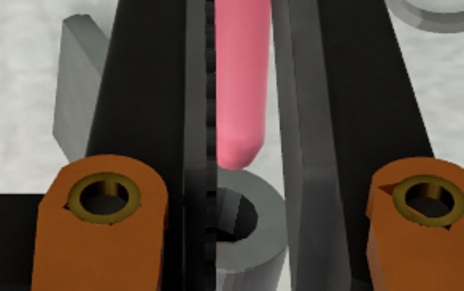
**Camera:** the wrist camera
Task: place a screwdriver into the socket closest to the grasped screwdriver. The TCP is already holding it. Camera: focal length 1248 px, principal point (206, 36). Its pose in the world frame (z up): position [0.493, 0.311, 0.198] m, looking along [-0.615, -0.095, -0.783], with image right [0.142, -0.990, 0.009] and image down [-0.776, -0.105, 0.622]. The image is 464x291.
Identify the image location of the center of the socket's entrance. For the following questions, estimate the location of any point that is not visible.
(221, 214)
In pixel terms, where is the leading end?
(233, 154)
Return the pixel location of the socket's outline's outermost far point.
(226, 188)
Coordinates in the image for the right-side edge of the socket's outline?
(258, 222)
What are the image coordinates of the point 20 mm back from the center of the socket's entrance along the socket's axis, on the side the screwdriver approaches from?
(239, 127)
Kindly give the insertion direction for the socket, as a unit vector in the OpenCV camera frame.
[-0.14, 0.78, 0.61]
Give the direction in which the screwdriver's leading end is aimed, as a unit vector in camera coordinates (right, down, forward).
[-0.03, 0.74, 0.67]
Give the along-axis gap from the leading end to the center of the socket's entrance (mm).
15.8 mm
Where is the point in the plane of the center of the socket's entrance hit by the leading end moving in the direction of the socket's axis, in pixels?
(218, 221)
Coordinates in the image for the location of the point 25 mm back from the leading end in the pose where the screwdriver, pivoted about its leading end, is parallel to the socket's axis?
(259, 32)
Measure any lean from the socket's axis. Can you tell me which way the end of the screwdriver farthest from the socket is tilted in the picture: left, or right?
Left
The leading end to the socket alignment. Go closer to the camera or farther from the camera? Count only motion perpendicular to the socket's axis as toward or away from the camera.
farther
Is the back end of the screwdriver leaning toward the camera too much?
Yes
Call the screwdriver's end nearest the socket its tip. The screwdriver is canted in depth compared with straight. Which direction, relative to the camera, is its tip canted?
Away from the camera
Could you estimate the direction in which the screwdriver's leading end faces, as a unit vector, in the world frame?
[-0.99, -0.11, -0.07]
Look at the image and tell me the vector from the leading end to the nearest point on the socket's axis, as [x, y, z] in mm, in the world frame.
[0.0, -0.5, -1.7]
